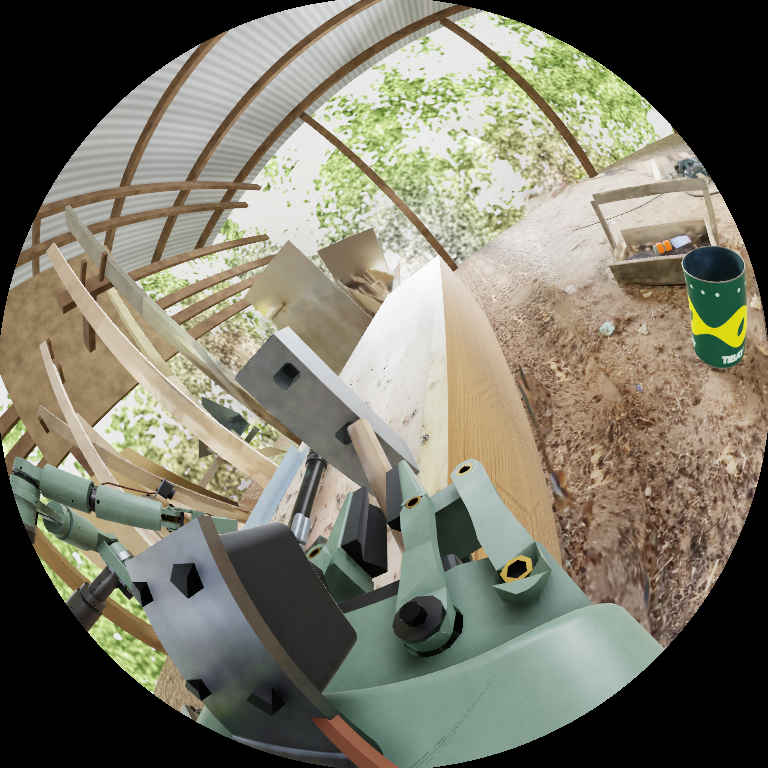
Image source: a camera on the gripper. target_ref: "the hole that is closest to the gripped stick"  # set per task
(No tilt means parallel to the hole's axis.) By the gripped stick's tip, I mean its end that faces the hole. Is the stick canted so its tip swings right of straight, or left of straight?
Left
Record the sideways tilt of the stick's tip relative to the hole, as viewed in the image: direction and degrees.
Left, 11°
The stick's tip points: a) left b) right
a
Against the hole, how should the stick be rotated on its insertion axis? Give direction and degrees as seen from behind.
Anticlockwise 9°
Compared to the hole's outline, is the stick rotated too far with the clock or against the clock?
with
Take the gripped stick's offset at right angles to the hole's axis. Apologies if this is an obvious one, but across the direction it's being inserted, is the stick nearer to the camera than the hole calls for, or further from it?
nearer
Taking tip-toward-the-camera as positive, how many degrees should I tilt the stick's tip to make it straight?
-22 degrees
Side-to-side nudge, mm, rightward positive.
-7.9 mm
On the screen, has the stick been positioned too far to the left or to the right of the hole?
It has been positioned too far to the right.
